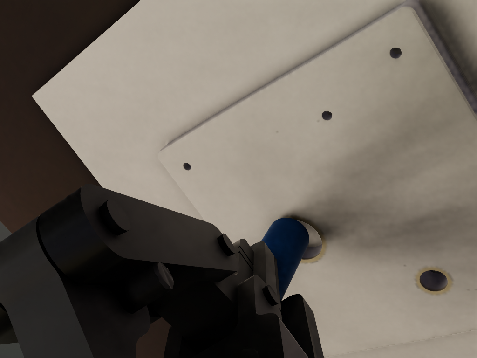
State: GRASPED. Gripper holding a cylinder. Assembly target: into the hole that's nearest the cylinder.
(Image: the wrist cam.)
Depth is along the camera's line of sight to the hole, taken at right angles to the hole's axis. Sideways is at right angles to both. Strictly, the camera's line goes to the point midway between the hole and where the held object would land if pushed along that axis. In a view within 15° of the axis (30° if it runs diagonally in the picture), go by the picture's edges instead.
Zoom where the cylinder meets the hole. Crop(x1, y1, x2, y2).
crop(230, 160, 350, 280)
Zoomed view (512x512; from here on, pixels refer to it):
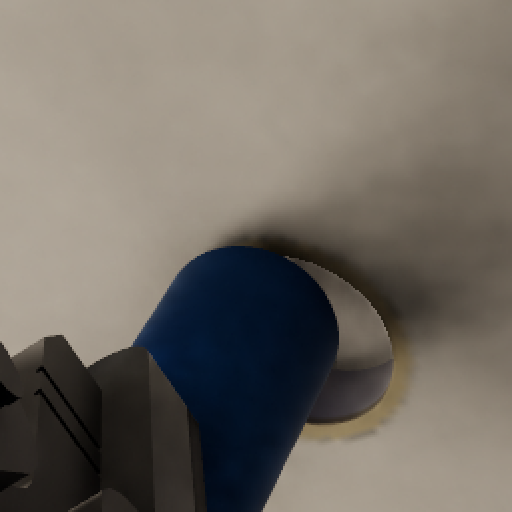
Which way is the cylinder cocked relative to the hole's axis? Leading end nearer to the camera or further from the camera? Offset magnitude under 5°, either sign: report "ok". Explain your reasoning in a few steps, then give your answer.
If it were straight, the cylinder would be seen about 42° from end-on
It's seen about 35° from end-on
Its back end leans 42 - 35 = 7° nearer to the camera, so its leading end points further from the camera
=> further
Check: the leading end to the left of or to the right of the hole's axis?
left
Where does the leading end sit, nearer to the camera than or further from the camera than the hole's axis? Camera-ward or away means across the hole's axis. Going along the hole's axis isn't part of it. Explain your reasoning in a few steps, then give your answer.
Leading end at (252, 322), hole at (293, 342)
Gap along the axis ≈ 2.8 mm
Pushed straight in, it lands at (263, 304)
Its miss has a component of 17.0 px nearer to the camera
Scale that way ≈ 8.56 px/mm
Offset = 17.0 / 8.56 = 2.0 mm
=> nearer
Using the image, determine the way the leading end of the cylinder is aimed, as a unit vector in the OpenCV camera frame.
[0.35, -0.42, 0.84]
